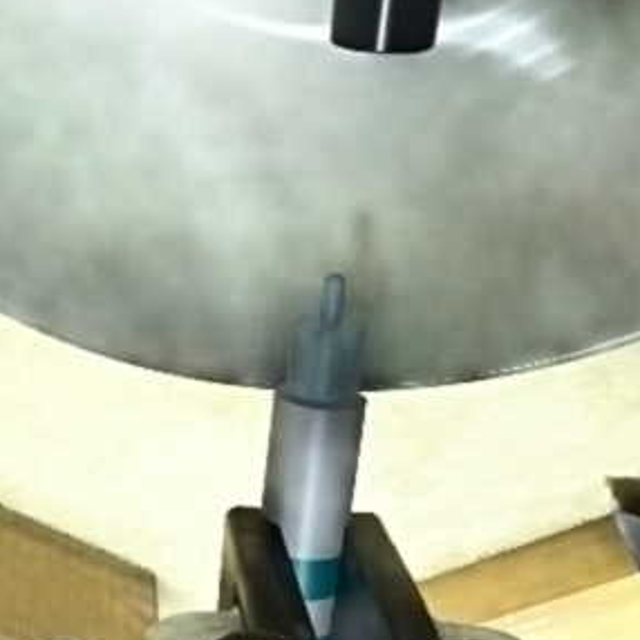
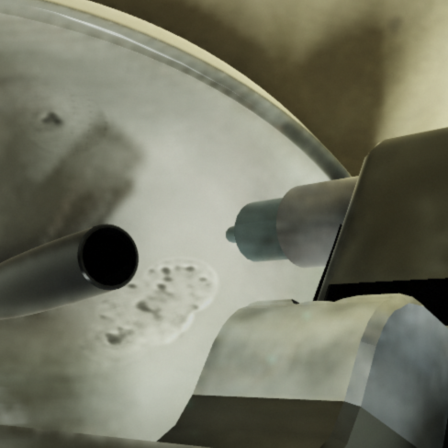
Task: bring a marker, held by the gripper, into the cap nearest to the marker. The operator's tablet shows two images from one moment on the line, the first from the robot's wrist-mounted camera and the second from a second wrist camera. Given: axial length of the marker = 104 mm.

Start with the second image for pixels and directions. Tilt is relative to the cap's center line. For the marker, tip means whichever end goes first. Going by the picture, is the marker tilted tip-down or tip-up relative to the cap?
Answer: tip-up

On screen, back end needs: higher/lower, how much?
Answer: Higher, 7°

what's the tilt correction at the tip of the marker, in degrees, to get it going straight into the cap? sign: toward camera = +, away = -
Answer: +4°

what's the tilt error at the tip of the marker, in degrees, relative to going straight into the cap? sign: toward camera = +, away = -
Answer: -4°

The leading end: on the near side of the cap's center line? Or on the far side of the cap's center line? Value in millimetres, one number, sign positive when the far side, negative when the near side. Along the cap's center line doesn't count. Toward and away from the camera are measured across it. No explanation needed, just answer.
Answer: 1

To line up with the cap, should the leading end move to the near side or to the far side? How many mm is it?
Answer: Near side, 1 mm
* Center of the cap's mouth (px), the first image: (381, 44)
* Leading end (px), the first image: (335, 272)
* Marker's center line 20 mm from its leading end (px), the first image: (317, 419)
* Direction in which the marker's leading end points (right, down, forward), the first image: [0.06, -0.95, -0.32]
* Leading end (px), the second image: (228, 235)
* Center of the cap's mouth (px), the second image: (110, 256)
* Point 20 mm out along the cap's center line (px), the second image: (184, 231)
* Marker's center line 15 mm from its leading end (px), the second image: (296, 226)
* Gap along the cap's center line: 28 mm
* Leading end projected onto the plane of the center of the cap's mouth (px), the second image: (119, 269)
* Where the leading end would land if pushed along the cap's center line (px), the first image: (361, 46)
